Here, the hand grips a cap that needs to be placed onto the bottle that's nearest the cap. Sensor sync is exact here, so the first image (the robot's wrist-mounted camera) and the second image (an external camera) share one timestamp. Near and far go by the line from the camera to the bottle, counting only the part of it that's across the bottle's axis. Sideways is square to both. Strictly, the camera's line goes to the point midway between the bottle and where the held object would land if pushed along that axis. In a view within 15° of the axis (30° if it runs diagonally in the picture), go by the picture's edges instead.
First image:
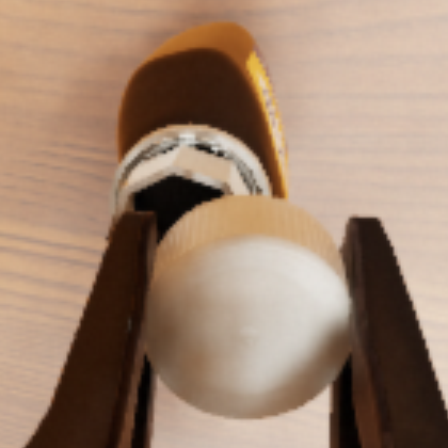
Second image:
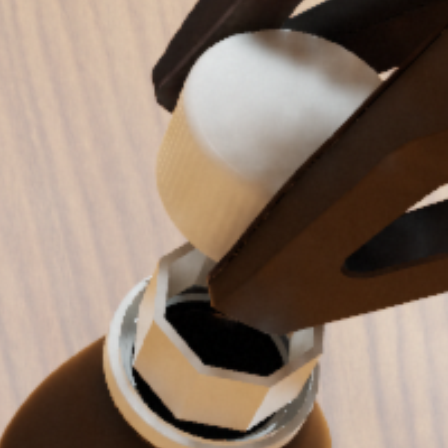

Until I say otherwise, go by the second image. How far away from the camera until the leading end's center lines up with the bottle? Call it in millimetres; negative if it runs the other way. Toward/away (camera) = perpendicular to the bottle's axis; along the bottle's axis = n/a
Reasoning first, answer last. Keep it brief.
The second image: leading end at [266, 188], bottle at [241, 305]
The first image: leading end at [247, 285], bottle at [179, 236]
Let g be the gap along the axis, d the offset away from the second image's camera, and s the offset to the right in the second image
s ≈ -3.8 mm
In the second image it looks 15.2 mm out along the axis: 0.57 g + 0.82 d + 0.01 s = 15.2
In the first image it looks 12.4 mm across the axis (right is positive): 0.96 d - 0.28 s = 12.4
Solving: g = 9.7 mm, d = 11.8 mm
=> -11.8
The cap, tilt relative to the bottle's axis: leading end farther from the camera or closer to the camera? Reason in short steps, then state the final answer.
Leading end at [266, 188]
10 mm back along its center line: [286, 140]
If it were straight, that would be at [287, 144]
The difference has a component of 3.2 px farther from the camera
At about 6.14 px/mm, that's 3.2 / 6.14 = 0.5 mm
Its back end leans asin(0.5 / 10) = 3° that way, so its leading end points closer to the camera
=> Closer
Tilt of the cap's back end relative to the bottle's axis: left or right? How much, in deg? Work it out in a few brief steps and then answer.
Leading end at [266, 188]
10 mm back along its center line: [286, 140]
If it were straight, that would be at [287, 144]
The difference has a component of 2.5 px left
At about 7.91 px/mm, that's 2.5 / 7.91 = 0.3 mm
Its back end leans asin(0.3 / 10) = 2° that way, so its leading end points right
=> 2° left
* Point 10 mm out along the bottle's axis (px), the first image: [170, 260]
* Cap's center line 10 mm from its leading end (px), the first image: [248, 316]
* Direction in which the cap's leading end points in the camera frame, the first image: [0.10, -0.32, 0.94]
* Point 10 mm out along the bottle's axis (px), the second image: [261, 265]
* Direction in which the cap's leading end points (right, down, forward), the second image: [-0.25, 0.58, 0.77]
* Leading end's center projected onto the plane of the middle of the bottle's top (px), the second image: [247, 228]
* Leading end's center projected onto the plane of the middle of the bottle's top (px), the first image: [250, 260]
